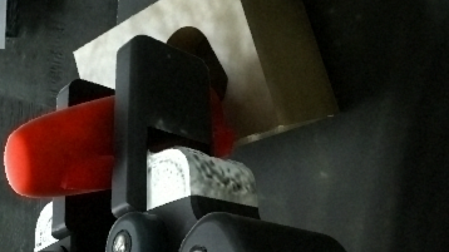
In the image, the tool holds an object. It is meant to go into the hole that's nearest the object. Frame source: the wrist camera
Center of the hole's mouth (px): (189, 73)
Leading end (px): (204, 125)
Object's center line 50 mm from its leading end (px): (23, 165)
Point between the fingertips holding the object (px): (130, 76)
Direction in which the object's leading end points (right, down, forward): [0.72, -0.11, 0.69]
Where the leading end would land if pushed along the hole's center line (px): (207, 125)
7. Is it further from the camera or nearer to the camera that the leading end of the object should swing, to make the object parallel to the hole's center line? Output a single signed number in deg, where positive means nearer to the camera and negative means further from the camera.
-5
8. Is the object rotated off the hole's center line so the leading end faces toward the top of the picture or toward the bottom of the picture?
Up
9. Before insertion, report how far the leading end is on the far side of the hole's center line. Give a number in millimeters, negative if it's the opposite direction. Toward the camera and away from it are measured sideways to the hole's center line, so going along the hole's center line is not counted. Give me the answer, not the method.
-3.7
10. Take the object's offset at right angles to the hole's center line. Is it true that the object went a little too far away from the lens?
No
